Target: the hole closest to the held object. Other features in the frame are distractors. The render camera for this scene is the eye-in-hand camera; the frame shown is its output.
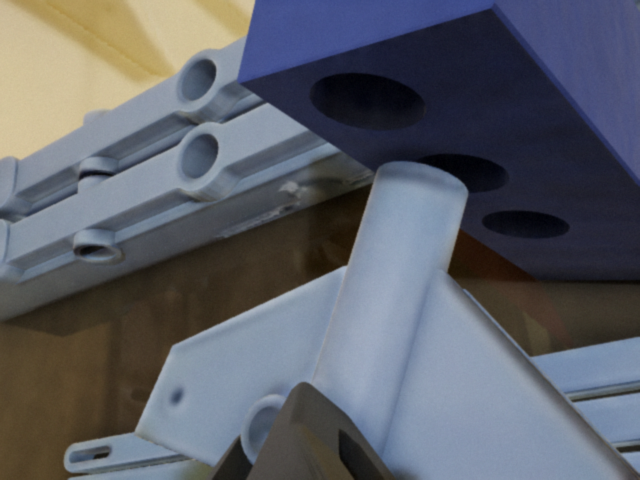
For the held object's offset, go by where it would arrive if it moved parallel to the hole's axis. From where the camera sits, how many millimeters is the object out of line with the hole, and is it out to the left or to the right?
8.5 mm, to the left

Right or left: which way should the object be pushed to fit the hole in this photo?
It should be pushed to the right.

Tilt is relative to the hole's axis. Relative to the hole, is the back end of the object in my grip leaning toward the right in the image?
No

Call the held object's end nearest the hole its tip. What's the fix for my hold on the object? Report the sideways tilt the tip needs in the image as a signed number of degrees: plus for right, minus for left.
-7°
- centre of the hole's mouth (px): (458, 174)
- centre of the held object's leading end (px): (422, 181)
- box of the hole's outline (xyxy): [409, 153, 509, 192]
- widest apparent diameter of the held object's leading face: 94 px
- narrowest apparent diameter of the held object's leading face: 35 px
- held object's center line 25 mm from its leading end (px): (395, 276)
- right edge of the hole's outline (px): (509, 180)
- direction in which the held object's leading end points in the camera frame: [0.30, -0.92, 0.25]
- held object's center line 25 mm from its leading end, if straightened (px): (408, 279)
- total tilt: 7°
